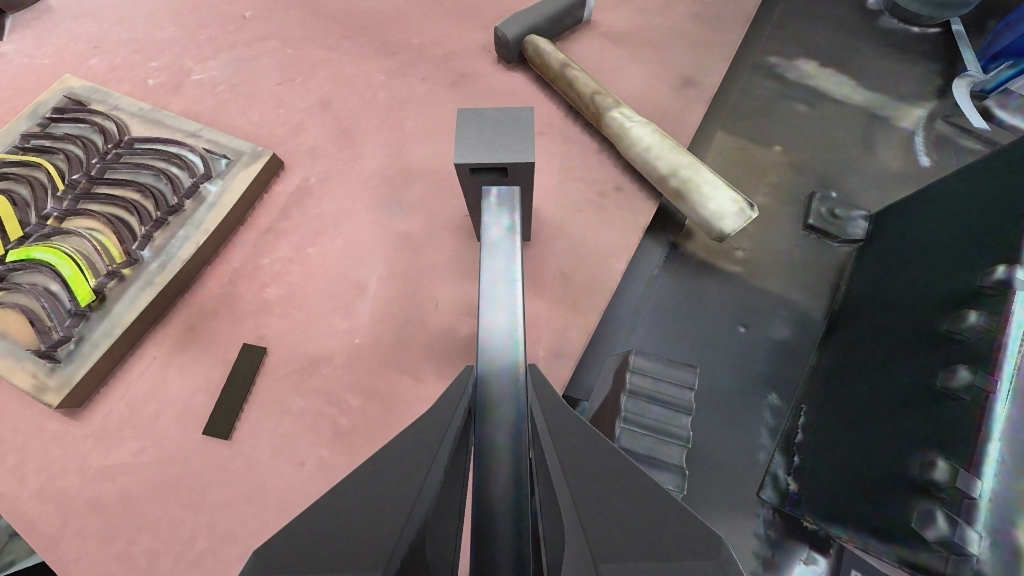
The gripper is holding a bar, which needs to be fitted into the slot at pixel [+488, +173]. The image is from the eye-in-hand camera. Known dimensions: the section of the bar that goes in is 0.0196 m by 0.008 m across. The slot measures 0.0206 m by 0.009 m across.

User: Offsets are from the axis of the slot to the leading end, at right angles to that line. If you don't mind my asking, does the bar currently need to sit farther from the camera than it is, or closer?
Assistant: farther

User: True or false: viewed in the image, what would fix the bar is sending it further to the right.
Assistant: False

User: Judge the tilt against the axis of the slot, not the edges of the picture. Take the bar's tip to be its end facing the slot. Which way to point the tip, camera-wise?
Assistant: Toward the camera.

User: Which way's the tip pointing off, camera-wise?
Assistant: Away from the camera.
